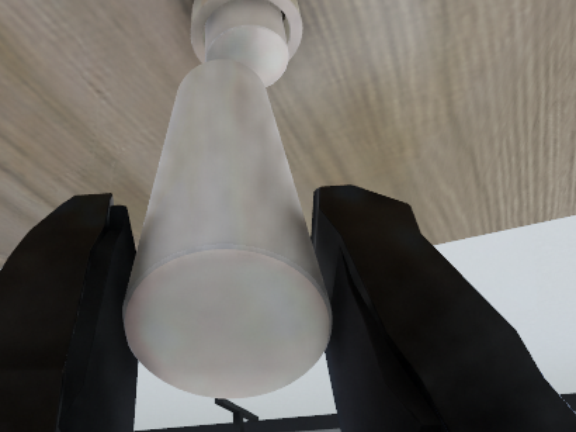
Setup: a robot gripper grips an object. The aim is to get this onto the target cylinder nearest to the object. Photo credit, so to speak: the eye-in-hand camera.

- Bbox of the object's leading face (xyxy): [175, 59, 267, 145]
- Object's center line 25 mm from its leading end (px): (222, 136)
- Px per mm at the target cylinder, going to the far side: 2.3
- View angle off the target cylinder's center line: 38°
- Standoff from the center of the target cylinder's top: 18 mm
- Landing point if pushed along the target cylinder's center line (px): (220, 68)
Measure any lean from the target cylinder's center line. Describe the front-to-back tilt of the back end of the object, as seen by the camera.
Leaning toward the camera
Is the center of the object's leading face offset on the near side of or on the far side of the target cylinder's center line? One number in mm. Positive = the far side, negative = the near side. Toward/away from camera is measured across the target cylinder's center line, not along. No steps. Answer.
+2
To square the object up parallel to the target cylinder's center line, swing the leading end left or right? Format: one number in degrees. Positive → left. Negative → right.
-1
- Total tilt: 22°
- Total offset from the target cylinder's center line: 9 mm
